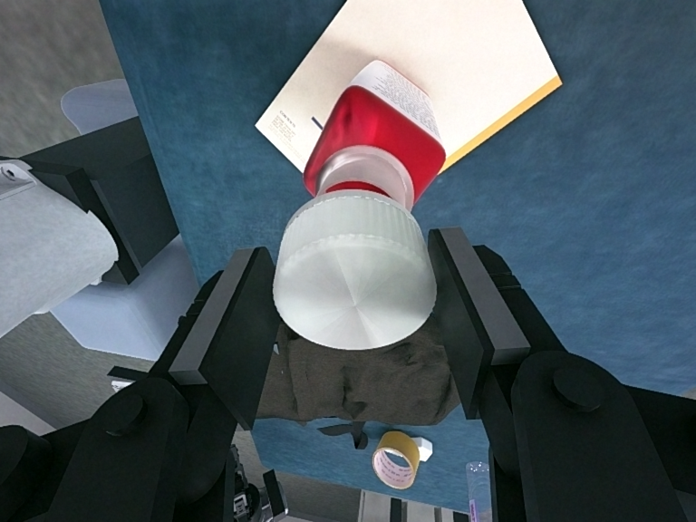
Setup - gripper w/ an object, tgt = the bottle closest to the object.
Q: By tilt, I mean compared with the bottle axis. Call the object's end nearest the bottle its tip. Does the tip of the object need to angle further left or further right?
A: Further right
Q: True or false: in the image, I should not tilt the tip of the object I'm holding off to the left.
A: True
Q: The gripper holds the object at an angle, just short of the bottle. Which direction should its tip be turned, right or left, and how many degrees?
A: Right, 9.6 degrees
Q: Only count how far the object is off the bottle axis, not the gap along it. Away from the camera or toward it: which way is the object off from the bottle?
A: toward
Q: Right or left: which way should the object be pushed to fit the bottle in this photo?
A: It should be pushed to the left.
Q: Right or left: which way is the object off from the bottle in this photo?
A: It's off to the right.
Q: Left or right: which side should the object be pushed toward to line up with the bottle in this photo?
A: left
